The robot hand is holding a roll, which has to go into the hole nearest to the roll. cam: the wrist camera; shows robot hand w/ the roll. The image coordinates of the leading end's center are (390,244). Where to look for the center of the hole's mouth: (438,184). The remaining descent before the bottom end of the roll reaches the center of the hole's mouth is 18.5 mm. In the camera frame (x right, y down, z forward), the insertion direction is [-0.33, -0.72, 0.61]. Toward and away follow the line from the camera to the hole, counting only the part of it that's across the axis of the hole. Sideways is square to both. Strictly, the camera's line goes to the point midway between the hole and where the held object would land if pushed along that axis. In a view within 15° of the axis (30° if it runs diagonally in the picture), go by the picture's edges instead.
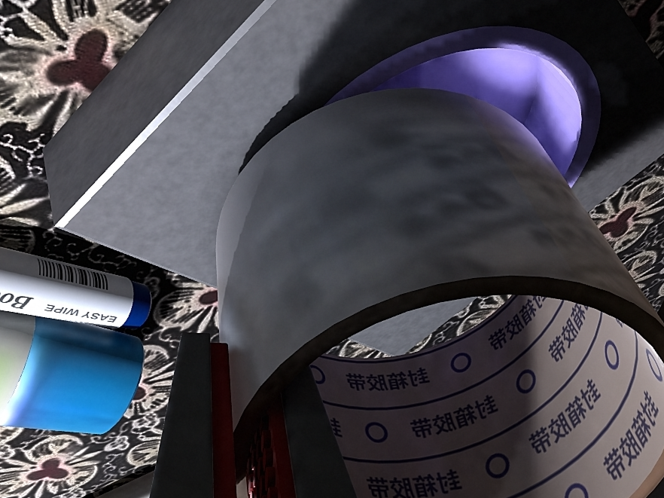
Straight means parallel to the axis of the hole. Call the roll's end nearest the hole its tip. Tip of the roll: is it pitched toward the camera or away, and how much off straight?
Away, 16.0°
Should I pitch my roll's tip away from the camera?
No.
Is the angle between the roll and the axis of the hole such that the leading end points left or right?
right
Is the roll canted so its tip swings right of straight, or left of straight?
Right
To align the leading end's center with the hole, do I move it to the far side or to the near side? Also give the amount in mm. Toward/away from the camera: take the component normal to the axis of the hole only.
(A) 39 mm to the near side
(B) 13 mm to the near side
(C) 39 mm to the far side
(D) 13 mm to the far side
D
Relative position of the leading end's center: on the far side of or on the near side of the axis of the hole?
near side
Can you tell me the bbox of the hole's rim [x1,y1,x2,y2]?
[287, 48, 581, 288]
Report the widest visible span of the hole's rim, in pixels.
323 px
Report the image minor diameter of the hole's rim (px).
198 px
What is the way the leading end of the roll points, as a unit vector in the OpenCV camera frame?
[-0.13, -0.60, 0.79]
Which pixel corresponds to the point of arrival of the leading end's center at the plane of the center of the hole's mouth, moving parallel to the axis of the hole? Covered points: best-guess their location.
(362,190)
